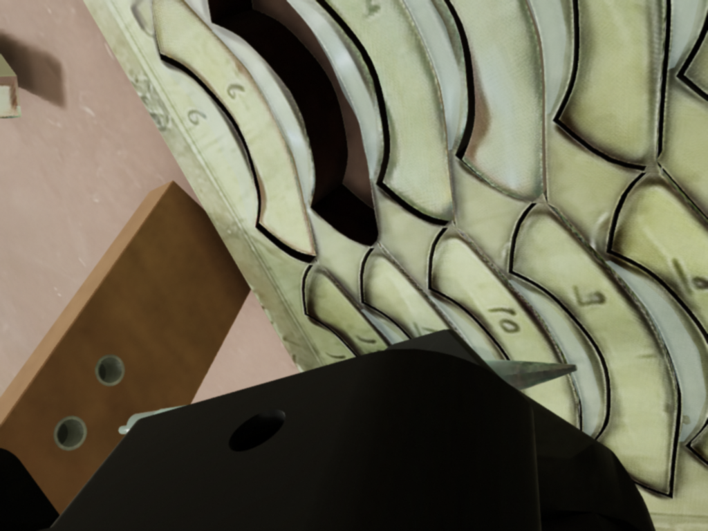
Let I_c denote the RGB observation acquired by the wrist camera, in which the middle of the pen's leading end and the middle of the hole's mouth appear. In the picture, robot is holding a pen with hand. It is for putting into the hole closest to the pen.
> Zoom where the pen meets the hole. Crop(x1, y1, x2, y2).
crop(10, 350, 140, 480)
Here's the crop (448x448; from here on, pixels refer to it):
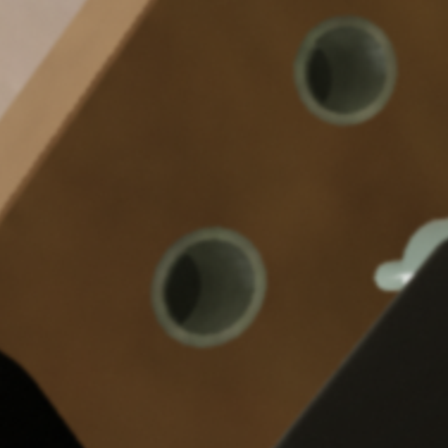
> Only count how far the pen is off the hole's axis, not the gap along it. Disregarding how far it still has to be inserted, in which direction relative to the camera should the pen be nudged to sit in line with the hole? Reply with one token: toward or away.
away
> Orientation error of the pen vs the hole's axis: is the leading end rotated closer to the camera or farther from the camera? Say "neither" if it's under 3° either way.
Closer
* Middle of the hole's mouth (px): (209, 286)
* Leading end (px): (380, 277)
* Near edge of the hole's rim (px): (162, 288)
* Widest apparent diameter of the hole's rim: 100 px
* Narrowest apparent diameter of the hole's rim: 89 px
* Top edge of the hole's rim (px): (212, 238)
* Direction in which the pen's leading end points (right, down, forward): [-0.83, 0.22, 0.51]
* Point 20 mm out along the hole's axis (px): (321, 281)
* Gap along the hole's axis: 34.6 mm
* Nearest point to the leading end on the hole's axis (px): (413, 277)
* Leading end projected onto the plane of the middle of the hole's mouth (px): (178, 286)
